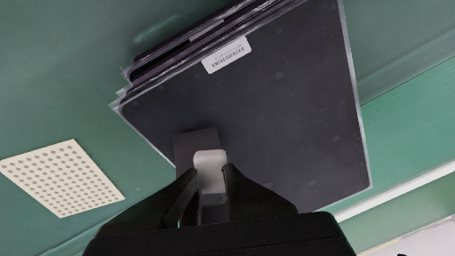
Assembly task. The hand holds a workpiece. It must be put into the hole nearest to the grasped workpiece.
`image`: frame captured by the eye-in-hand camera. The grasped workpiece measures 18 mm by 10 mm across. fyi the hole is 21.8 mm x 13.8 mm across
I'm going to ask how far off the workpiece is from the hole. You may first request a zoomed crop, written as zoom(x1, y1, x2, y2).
zoom(170, 150, 270, 250)
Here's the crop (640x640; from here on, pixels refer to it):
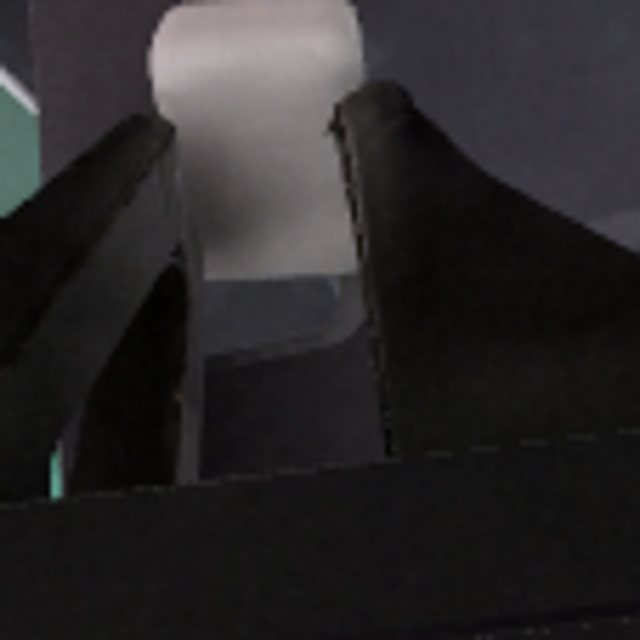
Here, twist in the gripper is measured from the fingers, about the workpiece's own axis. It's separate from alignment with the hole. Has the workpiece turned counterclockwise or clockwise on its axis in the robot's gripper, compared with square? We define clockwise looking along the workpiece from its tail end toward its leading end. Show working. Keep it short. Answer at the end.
Across its leading end, its midline runs from (199, 259) to (379, 249)
Square in the fingers, that would run from (198, 265) to (379, 244)
So it's rolled about 6° clockwise
So: clockwise
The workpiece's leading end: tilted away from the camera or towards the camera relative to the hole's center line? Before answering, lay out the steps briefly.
If it were straight, the workpiece would be seen about 33° from end-on
It's seen about 52° from end-on
Its tail end leans 52 - 33 = 19° away from the camera, so its leading end points towards the camera
So: towards
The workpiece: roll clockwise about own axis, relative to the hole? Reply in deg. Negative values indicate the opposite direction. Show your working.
Across its leading end, its midline runs from (199, 259) to (379, 249)
Matched to the hole, that would run from (198, 272) to (378, 237)
So it's rolled about 12° clockwise
So: 12
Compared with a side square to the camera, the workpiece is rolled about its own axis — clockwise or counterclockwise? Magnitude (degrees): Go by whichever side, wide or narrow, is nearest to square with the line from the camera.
clockwise, 11°
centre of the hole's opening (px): (220, 285)
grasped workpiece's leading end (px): (289, 254)
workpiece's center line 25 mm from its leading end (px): (251, 24)
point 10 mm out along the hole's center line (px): (204, 225)
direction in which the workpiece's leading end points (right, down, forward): [0.11, 0.90, 0.43]
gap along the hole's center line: 2.3 mm
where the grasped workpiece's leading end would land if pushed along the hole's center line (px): (291, 268)
